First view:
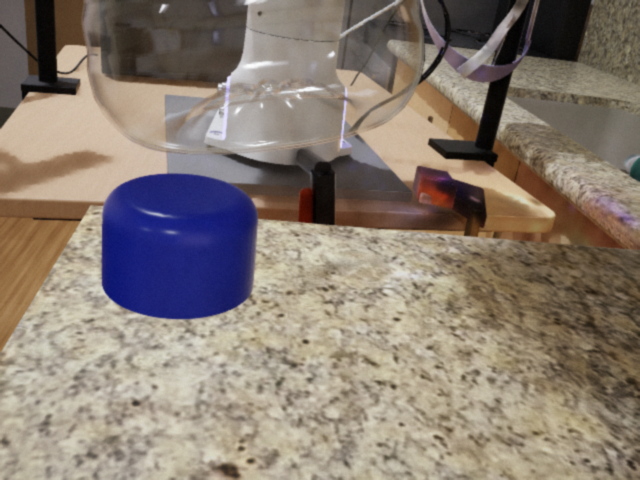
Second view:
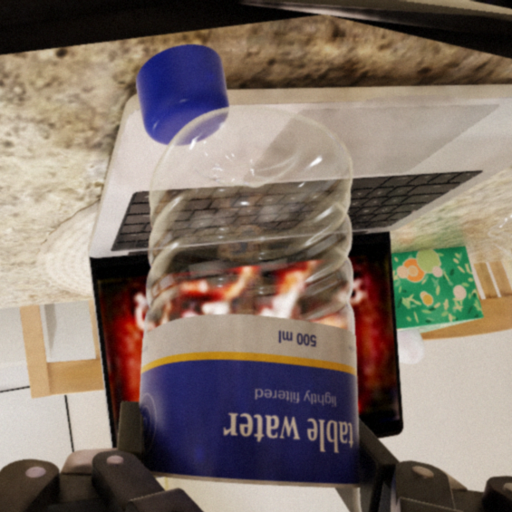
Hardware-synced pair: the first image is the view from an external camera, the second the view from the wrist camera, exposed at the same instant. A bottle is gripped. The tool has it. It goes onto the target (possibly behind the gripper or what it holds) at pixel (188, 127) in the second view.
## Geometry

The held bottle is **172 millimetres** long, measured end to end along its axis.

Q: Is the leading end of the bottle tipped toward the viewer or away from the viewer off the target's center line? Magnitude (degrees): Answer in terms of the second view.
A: 7° away

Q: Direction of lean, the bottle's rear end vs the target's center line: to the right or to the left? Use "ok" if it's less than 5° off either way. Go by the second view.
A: left

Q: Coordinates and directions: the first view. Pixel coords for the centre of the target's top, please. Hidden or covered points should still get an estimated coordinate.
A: (183, 192)

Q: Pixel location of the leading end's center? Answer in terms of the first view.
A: (269, 121)

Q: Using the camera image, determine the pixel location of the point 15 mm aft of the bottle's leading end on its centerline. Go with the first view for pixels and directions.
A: (259, 45)

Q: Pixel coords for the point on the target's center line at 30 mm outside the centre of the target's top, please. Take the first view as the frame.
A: (189, 36)

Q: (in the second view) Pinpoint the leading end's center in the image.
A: (245, 153)

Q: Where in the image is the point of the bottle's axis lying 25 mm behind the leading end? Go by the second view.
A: (244, 221)

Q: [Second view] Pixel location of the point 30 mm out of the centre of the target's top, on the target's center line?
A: (202, 208)

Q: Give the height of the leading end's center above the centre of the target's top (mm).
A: 14.3

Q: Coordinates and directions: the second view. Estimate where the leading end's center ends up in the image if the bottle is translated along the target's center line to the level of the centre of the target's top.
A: (237, 115)

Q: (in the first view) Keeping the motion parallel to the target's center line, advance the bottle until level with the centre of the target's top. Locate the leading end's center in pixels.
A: (262, 186)

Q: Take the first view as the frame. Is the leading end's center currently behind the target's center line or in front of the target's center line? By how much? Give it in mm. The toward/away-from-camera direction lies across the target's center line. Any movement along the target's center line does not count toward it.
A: 6.9 mm behind

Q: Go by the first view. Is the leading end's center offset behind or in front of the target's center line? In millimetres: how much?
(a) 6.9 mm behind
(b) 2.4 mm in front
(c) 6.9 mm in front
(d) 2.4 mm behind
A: a

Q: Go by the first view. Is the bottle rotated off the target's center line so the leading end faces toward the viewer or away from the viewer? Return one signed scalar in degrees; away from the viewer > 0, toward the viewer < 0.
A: -1

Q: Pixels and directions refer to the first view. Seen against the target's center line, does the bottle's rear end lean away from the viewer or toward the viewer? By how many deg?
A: 1° away

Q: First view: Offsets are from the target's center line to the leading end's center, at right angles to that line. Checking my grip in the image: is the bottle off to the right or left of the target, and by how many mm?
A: Right, 16.1 mm

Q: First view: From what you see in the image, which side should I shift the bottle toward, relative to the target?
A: The left
